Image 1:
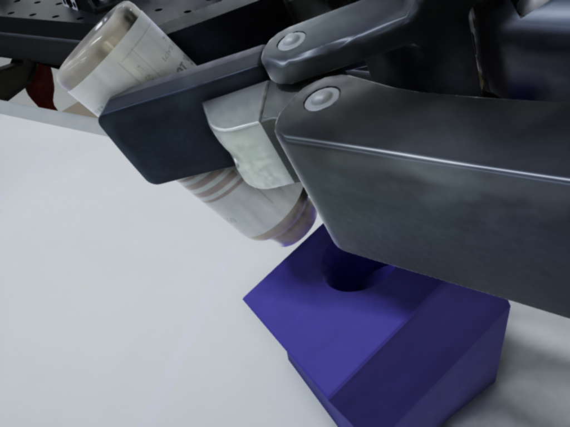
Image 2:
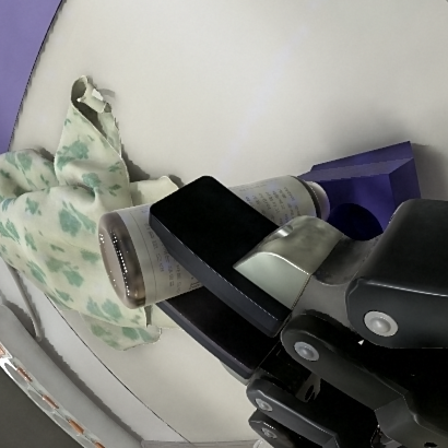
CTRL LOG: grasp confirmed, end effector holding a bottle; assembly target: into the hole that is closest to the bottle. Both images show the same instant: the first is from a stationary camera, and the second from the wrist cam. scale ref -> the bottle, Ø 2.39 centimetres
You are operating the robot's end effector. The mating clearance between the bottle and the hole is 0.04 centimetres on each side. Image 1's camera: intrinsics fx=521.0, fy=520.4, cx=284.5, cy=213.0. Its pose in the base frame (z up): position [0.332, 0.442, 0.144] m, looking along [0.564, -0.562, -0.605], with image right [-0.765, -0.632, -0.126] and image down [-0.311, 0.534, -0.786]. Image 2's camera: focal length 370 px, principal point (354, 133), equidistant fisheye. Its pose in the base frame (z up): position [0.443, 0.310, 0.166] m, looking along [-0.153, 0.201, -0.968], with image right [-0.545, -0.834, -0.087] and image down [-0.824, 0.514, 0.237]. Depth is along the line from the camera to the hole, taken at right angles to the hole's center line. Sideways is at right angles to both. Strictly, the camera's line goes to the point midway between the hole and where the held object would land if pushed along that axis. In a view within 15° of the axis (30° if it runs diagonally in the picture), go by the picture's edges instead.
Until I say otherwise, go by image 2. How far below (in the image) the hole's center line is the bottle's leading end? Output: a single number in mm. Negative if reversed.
-17
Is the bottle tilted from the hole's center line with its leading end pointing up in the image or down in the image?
down
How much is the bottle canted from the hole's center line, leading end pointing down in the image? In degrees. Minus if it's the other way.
+8
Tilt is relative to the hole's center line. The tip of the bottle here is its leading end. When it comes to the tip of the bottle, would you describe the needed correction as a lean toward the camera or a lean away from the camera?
Away
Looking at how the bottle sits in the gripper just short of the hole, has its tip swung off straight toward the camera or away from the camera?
Its tip has swung 6° toward the camera.
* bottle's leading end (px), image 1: (294, 223)
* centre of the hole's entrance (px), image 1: (361, 253)
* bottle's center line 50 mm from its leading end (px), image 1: (160, 101)
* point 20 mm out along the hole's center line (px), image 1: (327, 204)
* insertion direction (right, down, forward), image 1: [0.50, 0.66, 0.57]
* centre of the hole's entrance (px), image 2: (353, 234)
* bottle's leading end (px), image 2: (312, 204)
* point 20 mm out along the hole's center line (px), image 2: (324, 257)
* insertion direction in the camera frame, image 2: [0.46, -0.14, 0.88]
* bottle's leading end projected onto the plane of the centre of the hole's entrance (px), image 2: (328, 195)
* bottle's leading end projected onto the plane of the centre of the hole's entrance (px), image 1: (313, 247)
